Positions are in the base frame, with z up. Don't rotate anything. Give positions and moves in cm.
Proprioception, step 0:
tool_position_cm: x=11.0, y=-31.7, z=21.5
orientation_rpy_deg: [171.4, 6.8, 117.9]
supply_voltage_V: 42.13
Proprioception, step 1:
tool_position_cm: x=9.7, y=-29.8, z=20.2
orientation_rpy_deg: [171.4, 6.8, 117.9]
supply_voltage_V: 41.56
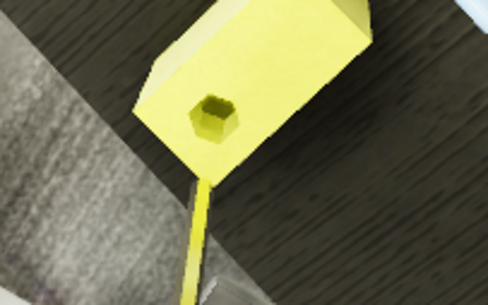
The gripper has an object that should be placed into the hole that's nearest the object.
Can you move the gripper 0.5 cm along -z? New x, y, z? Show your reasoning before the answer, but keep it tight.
Now at x=9.7, y=-29.8, z=20.2
Move by x=0.0, y=0.0, z=-0.5
x: 9.7 + 0.0 = 9.7
y: -29.8 + 0.0 = -29.8
z: 20.2 - 0.5 = 19.7
So: x=9.7, y=-29.8, z=19.7
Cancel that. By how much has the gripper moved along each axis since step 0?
x=-1.3, y=1.9, z=-1.3
